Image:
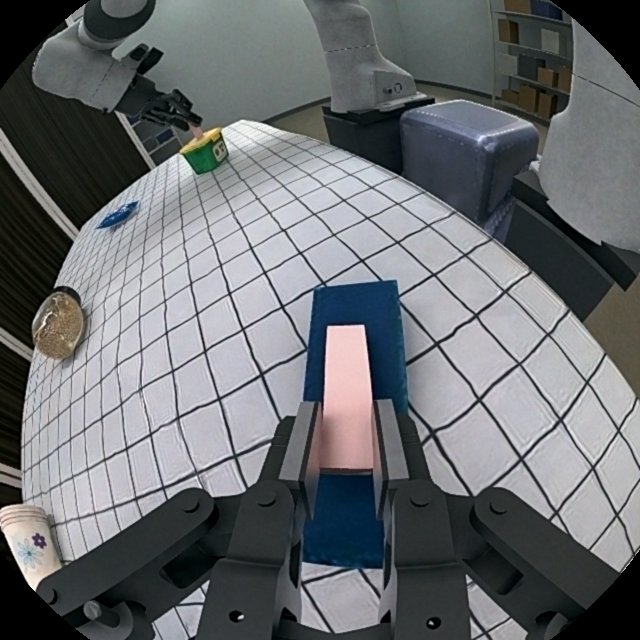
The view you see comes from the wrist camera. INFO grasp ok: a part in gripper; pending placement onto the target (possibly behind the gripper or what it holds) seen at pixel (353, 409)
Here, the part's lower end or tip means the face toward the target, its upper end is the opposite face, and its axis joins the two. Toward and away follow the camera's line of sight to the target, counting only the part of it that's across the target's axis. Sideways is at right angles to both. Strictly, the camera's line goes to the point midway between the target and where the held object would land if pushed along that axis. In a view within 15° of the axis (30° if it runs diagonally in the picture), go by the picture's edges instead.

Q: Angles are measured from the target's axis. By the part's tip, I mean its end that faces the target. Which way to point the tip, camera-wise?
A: Away from the camera.
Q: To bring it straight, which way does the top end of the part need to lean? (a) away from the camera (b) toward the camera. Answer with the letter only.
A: b
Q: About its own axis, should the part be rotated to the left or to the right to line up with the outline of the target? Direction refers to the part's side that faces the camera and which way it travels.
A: left
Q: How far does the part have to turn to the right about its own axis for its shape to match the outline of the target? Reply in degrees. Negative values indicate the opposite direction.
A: -3
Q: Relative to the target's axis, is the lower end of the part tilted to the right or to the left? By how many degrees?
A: left, 12 degrees
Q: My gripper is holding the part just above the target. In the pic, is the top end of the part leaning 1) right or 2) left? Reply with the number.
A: 1
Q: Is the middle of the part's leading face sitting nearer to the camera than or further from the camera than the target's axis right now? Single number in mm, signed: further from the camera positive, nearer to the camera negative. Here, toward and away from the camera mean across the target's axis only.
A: 3.6
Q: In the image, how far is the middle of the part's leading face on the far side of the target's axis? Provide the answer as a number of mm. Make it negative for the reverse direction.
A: 3.6
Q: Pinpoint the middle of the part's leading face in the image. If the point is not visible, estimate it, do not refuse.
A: (346, 392)
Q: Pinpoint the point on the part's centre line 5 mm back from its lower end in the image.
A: (346, 386)
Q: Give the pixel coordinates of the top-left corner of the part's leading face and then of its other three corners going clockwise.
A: (328, 332), (365, 330), (372, 474), (319, 475)
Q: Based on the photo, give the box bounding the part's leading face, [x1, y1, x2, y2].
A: [319, 330, 372, 475]
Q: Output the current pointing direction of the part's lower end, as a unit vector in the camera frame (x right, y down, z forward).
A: [0.12, 0.72, 0.68]
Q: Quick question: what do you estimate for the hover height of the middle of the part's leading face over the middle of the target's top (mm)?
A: 16.6 mm
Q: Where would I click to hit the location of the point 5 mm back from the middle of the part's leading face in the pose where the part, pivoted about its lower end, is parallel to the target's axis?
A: (345, 389)
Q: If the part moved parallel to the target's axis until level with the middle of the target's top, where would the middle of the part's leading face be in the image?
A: (352, 402)
